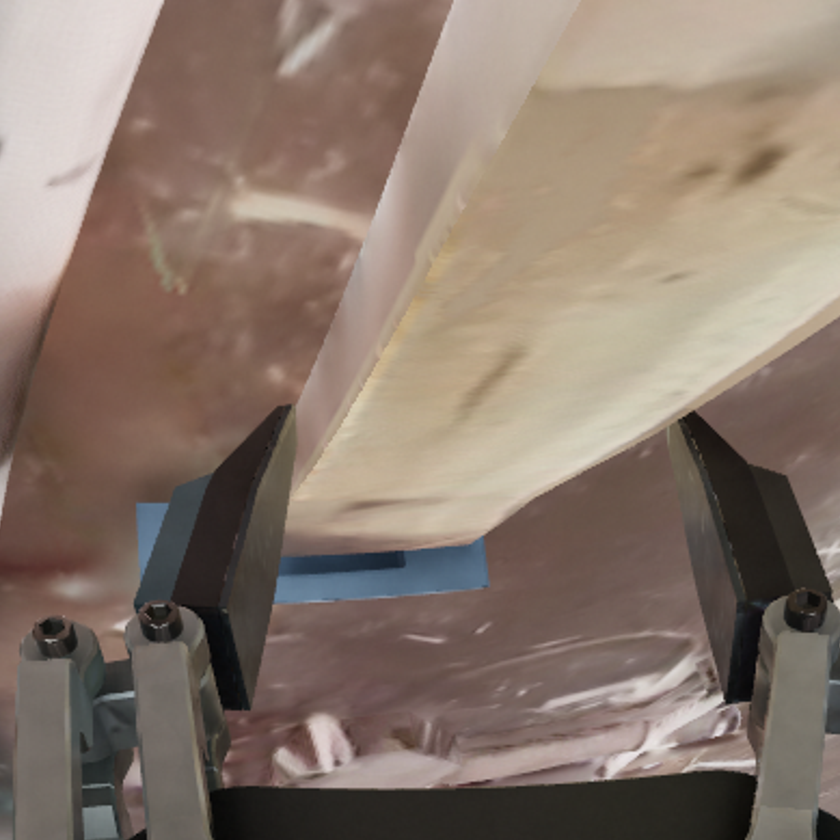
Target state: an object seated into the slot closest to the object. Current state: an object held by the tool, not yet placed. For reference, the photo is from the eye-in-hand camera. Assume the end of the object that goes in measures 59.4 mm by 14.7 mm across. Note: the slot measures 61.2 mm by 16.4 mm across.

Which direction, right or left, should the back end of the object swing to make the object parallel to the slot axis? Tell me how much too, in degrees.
1° left

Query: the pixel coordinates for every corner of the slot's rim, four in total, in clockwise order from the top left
(195, 524), (400, 515), (405, 568), (198, 578)

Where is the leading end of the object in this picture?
(368, 529)

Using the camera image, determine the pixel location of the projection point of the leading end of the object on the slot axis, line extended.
(303, 545)

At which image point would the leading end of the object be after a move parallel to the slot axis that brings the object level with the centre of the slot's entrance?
(363, 532)

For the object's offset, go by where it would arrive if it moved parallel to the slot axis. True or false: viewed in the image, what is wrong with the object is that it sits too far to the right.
True

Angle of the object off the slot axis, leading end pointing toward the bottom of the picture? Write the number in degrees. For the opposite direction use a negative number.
2

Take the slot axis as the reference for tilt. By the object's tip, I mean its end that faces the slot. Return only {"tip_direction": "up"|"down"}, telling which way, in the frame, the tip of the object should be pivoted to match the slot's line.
{"tip_direction": "up"}

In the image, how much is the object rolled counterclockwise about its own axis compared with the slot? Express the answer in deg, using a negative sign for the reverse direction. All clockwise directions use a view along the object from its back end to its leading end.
0

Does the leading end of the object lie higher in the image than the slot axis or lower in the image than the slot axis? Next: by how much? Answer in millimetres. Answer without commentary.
6.0 mm higher

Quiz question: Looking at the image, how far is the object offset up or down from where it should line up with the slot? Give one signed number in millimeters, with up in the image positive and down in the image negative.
+6.0 mm
